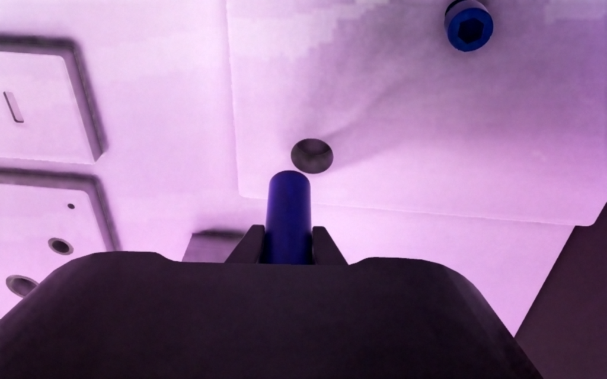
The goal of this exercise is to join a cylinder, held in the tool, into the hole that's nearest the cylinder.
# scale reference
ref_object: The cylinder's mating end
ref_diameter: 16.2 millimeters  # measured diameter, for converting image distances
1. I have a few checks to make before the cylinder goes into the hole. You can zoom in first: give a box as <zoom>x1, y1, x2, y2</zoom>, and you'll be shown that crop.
<zoom>180, 90, 370, 280</zoom>
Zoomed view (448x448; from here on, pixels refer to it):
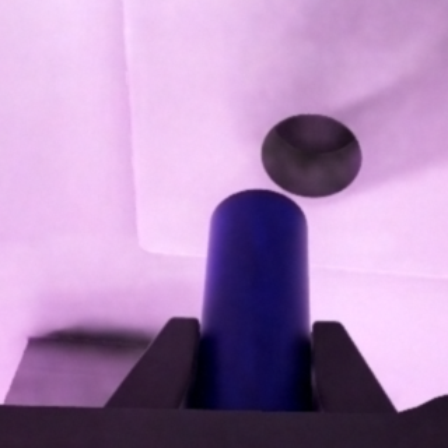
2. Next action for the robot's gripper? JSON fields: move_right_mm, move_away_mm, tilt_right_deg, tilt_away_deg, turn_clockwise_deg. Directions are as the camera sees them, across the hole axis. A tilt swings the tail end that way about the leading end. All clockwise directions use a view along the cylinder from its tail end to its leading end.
{"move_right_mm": 6.8, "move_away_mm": -7.2, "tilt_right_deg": -5, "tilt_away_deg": 1, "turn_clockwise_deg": 0}
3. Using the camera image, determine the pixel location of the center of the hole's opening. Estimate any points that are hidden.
x=311, y=157
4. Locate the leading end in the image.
x=258, y=226
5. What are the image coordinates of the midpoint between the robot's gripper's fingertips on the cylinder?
x=248, y=346
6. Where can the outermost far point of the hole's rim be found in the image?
x=304, y=196
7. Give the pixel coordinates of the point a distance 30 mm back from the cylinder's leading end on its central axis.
x=252, y=355
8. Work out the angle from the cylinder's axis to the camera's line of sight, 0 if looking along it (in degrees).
37.9 degrees
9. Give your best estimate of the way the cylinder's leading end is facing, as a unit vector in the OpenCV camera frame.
[0.01, -0.62, 0.79]
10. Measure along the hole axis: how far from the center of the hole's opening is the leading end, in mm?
11.8 mm
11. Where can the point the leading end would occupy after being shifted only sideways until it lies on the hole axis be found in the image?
x=305, y=198
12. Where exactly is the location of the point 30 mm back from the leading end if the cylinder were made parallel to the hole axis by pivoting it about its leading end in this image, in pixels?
x=234, y=355
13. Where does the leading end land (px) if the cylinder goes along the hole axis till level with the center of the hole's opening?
x=266, y=185
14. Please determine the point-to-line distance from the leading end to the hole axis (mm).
9.9 mm
